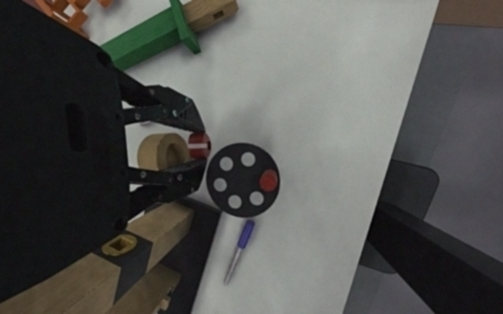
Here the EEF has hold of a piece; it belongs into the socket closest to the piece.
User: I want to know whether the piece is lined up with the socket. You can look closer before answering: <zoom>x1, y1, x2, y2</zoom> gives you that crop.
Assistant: <zoom>130, 90, 230, 190</zoom>
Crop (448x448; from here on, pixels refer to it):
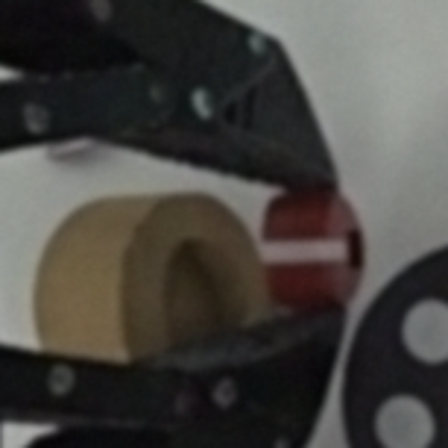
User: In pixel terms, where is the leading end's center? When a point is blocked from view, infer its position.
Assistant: (285, 252)
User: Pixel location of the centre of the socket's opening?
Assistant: (206, 302)
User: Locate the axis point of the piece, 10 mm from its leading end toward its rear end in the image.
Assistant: (319, 250)
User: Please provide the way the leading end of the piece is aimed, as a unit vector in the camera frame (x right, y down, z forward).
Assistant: [-1.00, 0.03, 0.06]
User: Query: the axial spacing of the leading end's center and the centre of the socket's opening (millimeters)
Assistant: 27.1
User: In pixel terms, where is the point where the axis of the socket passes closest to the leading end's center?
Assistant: (290, 300)
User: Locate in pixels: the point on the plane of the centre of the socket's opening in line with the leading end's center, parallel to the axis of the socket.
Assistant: (200, 255)
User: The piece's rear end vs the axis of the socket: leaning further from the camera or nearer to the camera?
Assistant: further
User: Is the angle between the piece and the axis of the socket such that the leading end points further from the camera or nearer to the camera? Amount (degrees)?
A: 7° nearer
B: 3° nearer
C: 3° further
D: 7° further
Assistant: A
